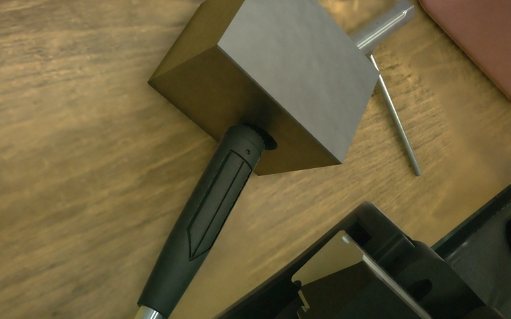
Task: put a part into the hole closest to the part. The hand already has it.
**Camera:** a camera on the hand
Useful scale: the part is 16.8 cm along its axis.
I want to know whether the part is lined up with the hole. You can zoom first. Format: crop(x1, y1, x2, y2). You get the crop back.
crop(160, 40, 370, 250)
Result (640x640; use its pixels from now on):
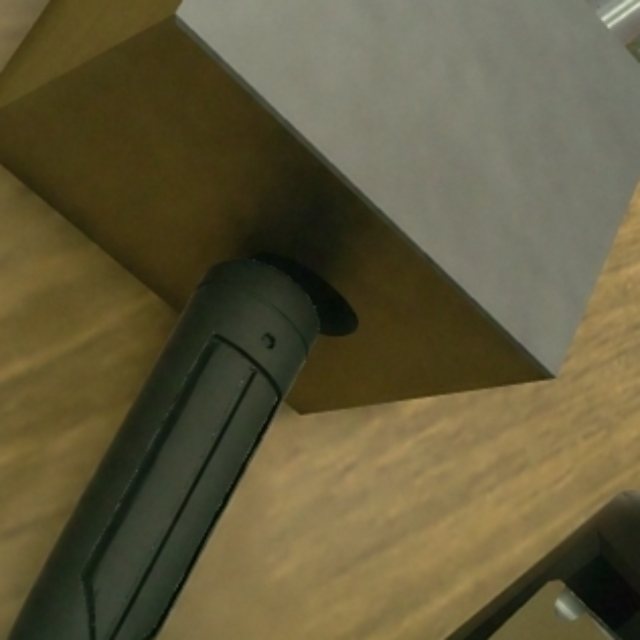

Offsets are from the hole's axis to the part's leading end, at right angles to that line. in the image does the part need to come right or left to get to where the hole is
right

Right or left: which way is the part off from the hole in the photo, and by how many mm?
Left, 4 mm

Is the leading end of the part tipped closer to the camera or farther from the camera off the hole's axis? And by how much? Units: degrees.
6 deg farther

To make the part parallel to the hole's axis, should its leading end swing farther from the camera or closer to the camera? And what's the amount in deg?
6 deg closer
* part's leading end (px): (268, 292)
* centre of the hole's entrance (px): (299, 295)
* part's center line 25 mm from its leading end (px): (192, 430)
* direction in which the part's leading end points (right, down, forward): [0.40, -0.76, 0.52]
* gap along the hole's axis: 2 mm
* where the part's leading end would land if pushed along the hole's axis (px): (274, 281)
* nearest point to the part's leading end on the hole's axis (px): (294, 306)
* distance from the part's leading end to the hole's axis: 4 mm
